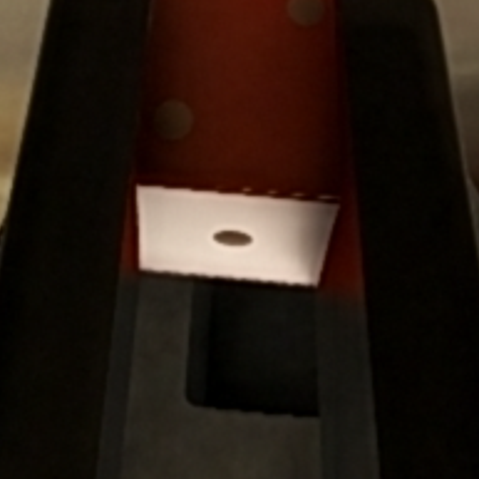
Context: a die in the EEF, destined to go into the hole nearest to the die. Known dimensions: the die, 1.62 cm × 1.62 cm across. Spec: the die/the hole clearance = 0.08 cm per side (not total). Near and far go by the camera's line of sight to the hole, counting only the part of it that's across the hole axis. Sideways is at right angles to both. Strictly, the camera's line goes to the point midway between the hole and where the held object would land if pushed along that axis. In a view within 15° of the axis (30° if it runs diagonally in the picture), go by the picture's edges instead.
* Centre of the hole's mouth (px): [284, 301]
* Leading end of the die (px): [234, 167]
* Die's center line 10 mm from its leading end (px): [239, 105]
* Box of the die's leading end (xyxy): [115, 57, 344, 294]
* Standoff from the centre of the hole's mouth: 33.0 mm
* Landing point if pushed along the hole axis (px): [291, 300]

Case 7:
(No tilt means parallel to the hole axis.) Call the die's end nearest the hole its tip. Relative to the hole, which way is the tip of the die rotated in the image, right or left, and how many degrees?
Left, 11 degrees

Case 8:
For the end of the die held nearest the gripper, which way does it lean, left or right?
right

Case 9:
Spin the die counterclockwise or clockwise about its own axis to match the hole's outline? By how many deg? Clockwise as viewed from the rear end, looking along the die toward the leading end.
2 degrees clockwise

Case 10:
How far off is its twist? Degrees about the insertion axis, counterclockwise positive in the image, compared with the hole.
+2
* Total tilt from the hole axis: 11 degrees
